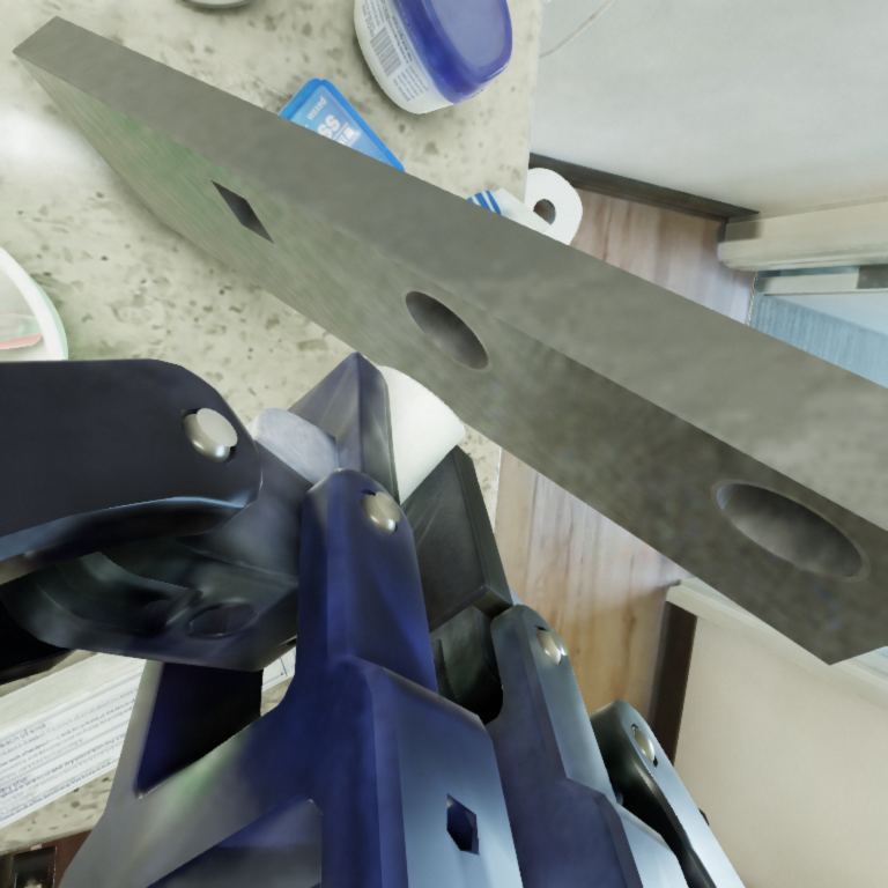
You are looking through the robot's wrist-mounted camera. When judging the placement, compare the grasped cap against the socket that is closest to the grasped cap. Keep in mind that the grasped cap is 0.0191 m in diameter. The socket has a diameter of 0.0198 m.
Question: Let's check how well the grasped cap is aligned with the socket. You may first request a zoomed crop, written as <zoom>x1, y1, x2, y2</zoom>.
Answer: <zoom>330, 210, 610, 490</zoom>
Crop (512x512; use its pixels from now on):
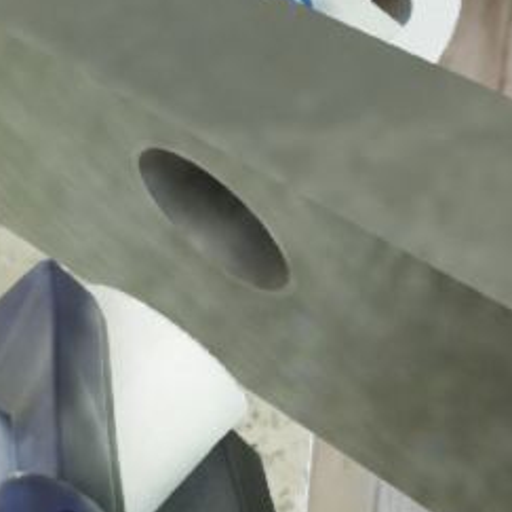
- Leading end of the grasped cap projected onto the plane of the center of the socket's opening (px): [262, 240]
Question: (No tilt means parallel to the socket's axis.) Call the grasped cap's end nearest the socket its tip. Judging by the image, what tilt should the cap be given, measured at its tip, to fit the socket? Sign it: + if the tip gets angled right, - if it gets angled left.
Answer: 4.3°
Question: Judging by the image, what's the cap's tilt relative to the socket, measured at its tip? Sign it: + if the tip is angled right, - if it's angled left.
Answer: -4.3°
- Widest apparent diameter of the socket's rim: 196 px
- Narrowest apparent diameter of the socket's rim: 65 px
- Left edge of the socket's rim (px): [139, 154]
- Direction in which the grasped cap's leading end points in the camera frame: [0.59, -0.79, 0.18]
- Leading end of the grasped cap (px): [168, 346]
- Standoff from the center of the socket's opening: 14.1 mm
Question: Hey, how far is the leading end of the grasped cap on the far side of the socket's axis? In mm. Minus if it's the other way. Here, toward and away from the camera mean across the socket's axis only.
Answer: -6.1
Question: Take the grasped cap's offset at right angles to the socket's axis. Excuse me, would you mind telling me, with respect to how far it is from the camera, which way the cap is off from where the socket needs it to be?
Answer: Too near the camera
